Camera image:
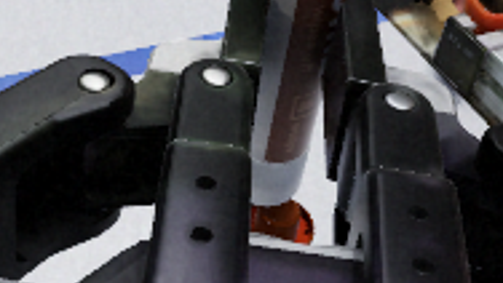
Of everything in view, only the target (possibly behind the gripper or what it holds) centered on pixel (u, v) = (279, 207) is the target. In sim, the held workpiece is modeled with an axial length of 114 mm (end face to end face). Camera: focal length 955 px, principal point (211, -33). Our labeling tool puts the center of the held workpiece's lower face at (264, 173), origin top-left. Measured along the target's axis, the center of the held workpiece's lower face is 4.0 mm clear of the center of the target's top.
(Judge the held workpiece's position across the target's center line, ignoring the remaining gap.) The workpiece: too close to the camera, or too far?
Too far

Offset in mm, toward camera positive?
-6 mm

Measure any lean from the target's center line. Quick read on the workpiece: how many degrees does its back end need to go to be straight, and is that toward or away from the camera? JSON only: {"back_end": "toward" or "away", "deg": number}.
{"back_end": "away", "deg": 10}
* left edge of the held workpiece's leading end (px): (227, 164)
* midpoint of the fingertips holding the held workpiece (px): (295, 17)
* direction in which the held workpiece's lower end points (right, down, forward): [-0.08, 0.72, 0.69]
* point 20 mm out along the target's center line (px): (293, 147)
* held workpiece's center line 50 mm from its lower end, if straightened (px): (298, 7)
